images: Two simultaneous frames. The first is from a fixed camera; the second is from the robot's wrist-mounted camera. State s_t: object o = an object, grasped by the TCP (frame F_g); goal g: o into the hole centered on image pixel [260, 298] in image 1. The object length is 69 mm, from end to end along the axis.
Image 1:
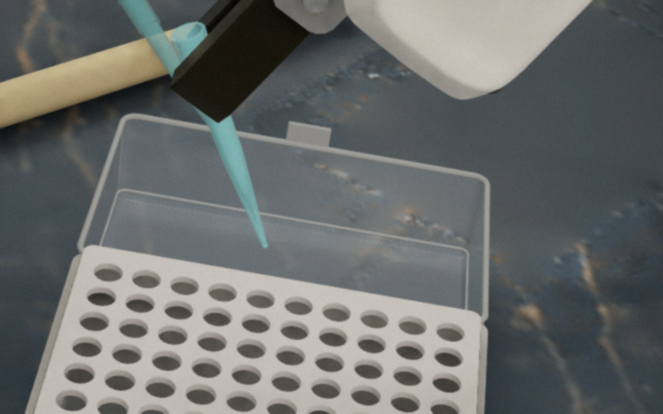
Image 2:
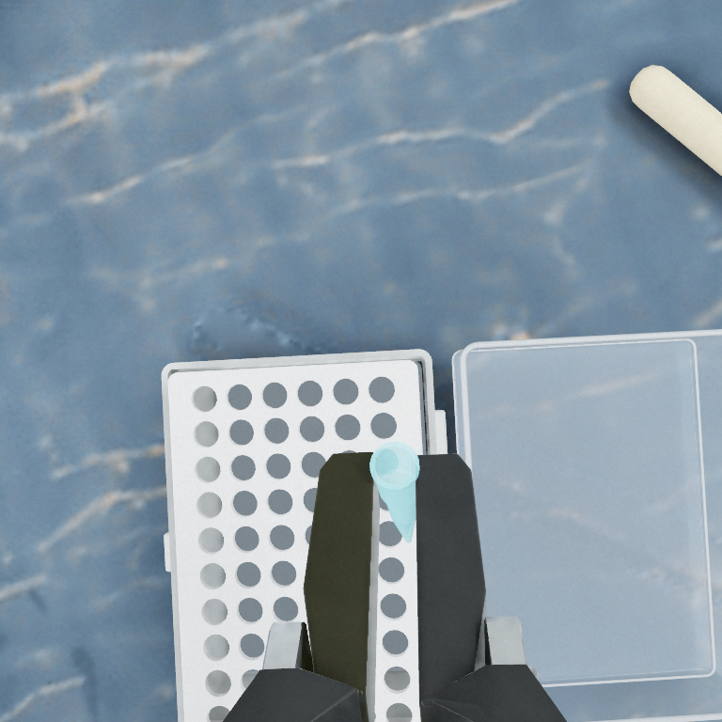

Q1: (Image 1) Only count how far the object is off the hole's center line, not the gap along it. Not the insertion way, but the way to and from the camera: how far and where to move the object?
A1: 6.0 mm closer to the camera

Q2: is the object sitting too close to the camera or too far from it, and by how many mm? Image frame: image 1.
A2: too far from the camera, 6.0 mm

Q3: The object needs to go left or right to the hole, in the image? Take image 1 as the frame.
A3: Right

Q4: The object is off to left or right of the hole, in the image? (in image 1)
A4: Left

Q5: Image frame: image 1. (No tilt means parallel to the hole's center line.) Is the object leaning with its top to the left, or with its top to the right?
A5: Top to the left

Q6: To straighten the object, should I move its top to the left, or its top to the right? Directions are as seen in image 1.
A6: Top to the right
